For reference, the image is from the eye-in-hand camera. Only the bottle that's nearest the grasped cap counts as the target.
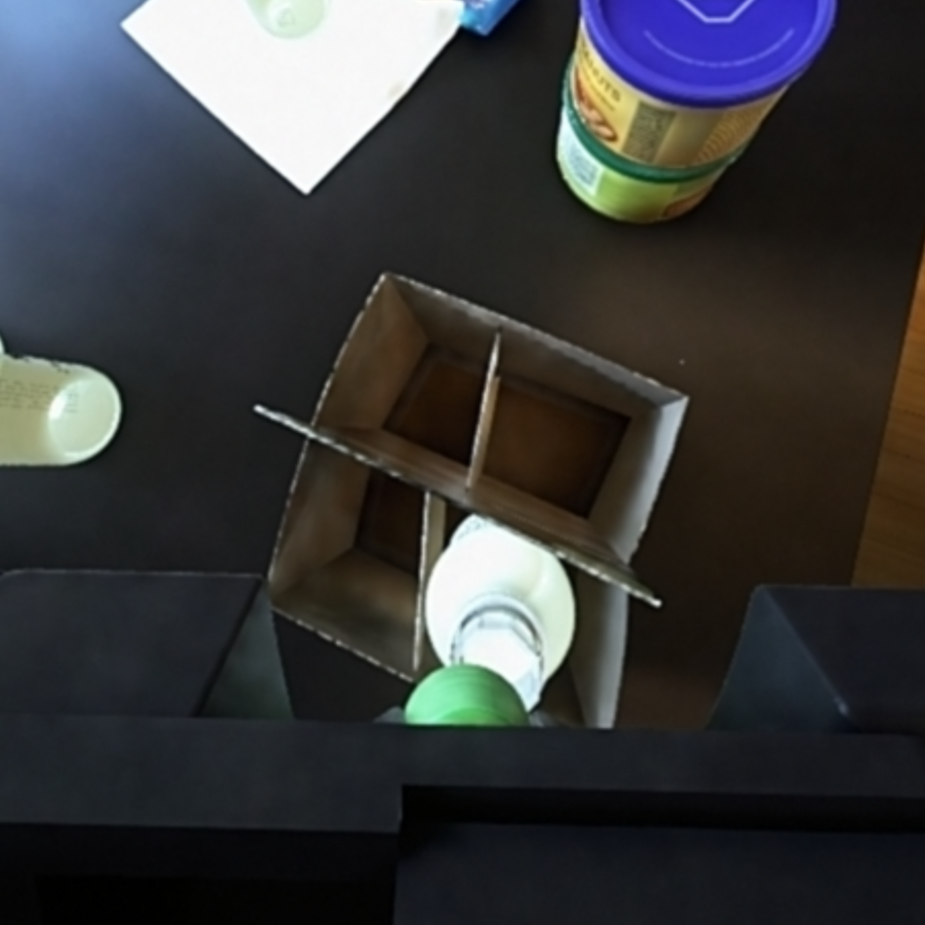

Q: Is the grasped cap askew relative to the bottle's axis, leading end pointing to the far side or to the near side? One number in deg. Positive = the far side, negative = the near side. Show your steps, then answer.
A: Leading end at (466,733)
10 mm back along its center line: (468,763)
If it were straight, that would be at (462,755)
The difference has a component of 7.0 px to the far side
At about 6.36 px/mm, that's 7.0 / 6.36 = 1.1 mm
Its tail end leans asin(1.1 / 10) = 6° that way, so its leading end points to the near side
So: -6

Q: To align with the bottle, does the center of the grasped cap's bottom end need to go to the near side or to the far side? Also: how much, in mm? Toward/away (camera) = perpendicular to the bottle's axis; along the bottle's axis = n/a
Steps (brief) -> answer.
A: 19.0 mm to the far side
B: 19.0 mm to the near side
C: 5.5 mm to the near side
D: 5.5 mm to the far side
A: Leading end at (466,733), bottle at (495,677)
Gap along the axis ≈ 17.4 mm
Pushed straight on, it lands at (471,701)
Its miss has a component of 28.1 px to the far side
Scale that way ≈ 5.08 px/mm
Offset = 28.1 / 5.08 = 5.5 mm
So: C

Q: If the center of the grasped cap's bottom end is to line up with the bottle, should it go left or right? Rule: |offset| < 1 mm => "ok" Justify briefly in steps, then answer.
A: Leading end at (466,733), bottle at (495,677)
Gap along the axis ≈ 17.4 mm
Pushed straight on, it lands at (471,701)
Its miss has a component of 21.7 px left
Scale that way ≈ 4.52 px/mm
Offset = 21.7 / 4.52 = 4.8 mm
So: Right

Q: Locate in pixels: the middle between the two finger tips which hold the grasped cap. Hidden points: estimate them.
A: (461,729)

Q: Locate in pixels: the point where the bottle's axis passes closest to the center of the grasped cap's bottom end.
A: (493,705)

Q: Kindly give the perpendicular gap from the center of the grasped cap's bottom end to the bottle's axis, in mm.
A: 7.3
